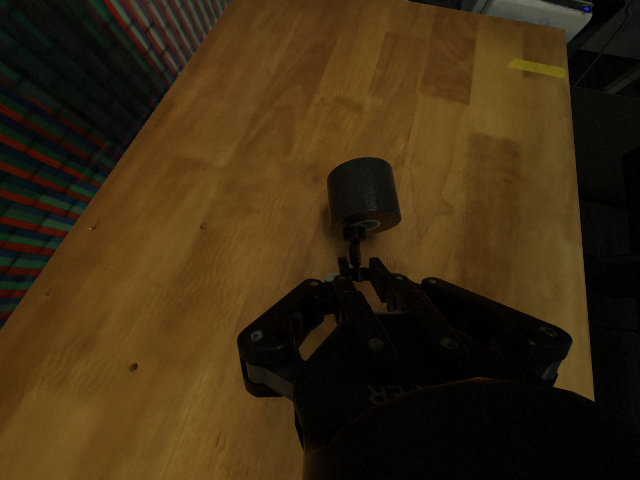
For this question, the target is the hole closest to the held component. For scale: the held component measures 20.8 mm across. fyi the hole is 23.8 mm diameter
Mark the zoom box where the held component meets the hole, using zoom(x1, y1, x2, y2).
zoom(300, 210, 400, 310)
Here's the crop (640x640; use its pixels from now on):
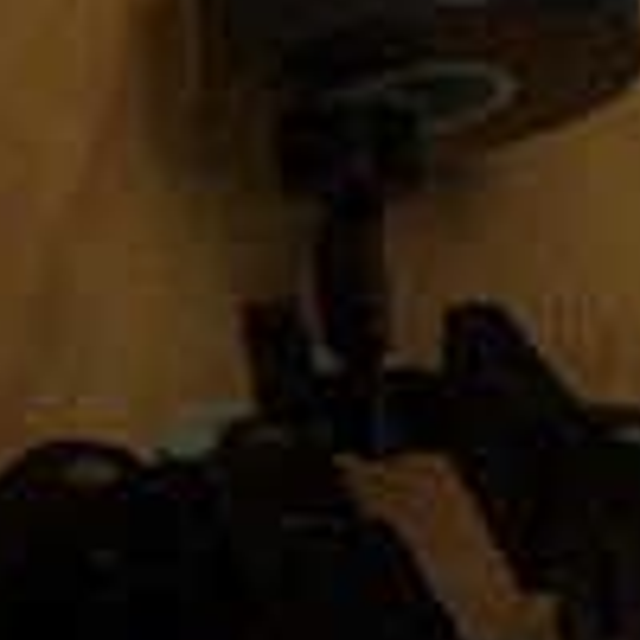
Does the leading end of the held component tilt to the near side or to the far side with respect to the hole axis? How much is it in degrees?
Far side, 1°
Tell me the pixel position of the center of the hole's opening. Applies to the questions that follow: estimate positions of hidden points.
[414, 102]
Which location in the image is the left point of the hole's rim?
[333, 112]
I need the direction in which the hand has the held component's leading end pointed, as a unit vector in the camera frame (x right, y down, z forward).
[-0.03, -0.96, 0.28]
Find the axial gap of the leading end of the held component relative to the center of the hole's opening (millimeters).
2.5 mm
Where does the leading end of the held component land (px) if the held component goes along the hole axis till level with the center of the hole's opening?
[343, 106]
